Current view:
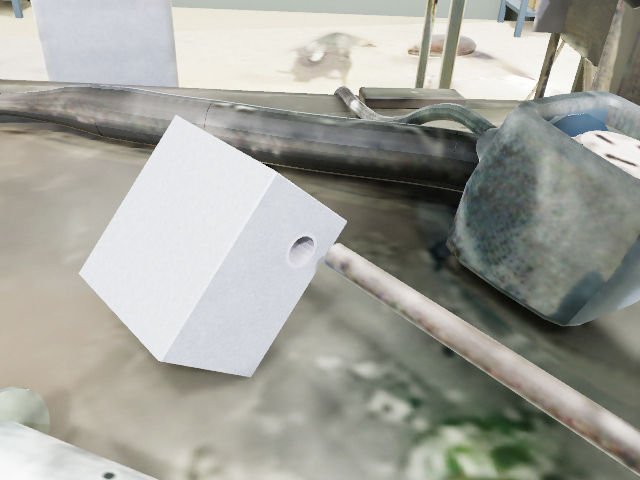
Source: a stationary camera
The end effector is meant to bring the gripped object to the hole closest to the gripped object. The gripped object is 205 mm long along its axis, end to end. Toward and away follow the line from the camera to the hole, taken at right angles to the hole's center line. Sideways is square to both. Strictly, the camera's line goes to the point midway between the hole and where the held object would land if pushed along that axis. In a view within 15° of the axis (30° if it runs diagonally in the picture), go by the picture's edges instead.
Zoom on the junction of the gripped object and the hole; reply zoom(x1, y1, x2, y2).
zoom(250, 150, 400, 300)
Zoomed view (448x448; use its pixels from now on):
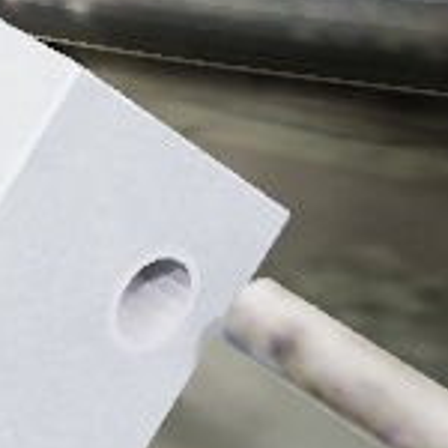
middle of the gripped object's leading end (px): [246, 310]
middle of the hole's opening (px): [154, 300]
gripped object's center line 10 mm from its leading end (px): [325, 360]
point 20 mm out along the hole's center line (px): [305, 401]
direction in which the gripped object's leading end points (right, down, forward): [-0.68, -0.44, 0.59]
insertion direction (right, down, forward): [-0.68, -0.43, 0.59]
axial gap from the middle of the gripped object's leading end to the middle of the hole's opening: 9 mm
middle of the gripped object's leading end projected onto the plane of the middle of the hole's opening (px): [184, 270]
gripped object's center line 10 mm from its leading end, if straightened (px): [324, 360]
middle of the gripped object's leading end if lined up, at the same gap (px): [215, 341]
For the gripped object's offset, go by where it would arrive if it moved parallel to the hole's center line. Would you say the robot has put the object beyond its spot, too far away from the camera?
Yes
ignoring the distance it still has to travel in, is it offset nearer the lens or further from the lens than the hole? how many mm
further from the lens, 1 mm
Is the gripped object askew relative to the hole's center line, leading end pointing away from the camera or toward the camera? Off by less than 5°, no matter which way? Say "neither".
neither
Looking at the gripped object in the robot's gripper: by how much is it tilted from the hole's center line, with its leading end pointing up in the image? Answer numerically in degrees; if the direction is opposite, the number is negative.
0
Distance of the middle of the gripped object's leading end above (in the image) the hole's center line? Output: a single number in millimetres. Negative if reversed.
4
